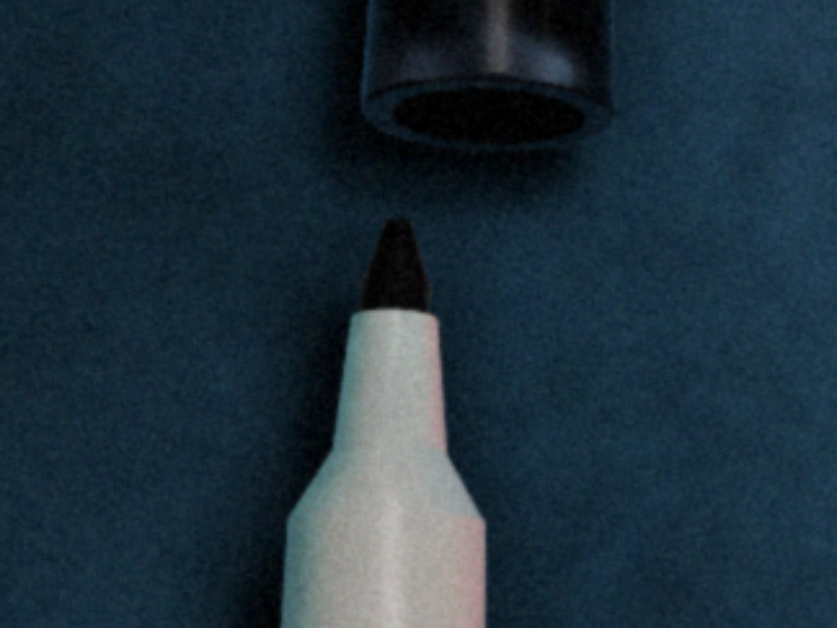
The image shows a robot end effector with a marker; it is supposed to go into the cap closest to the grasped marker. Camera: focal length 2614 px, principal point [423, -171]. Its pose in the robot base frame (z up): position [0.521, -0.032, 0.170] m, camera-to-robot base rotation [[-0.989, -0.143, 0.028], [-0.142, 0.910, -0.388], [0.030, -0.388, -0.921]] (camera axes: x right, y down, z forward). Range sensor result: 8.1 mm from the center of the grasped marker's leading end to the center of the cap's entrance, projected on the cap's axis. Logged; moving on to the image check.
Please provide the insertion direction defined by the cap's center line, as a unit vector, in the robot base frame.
[0.10, -0.99, 0.00]
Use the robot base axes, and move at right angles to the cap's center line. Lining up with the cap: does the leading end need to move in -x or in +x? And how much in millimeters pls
5 mm -x
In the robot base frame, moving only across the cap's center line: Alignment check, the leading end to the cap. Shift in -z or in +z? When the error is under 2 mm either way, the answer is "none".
-z
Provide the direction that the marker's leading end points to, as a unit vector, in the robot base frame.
[0.11, -0.99, 0.00]
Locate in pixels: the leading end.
[398, 222]
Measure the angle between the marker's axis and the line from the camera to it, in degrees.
75
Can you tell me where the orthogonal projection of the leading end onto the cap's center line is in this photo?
[484, 241]
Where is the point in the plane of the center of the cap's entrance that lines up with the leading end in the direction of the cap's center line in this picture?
[403, 95]
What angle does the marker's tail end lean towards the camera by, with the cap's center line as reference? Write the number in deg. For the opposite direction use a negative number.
0
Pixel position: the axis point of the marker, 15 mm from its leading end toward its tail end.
[389, 470]
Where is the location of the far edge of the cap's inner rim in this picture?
[486, 144]
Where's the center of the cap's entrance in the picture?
[488, 116]
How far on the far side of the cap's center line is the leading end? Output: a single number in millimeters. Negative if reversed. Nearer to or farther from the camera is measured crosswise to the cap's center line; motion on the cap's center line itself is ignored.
-4
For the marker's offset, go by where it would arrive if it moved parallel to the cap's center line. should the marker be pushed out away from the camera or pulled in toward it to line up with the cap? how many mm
pushed out away from the camera, 4 mm
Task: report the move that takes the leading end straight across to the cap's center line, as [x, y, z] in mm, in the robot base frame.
[-5.5, -0.6, -3.8]
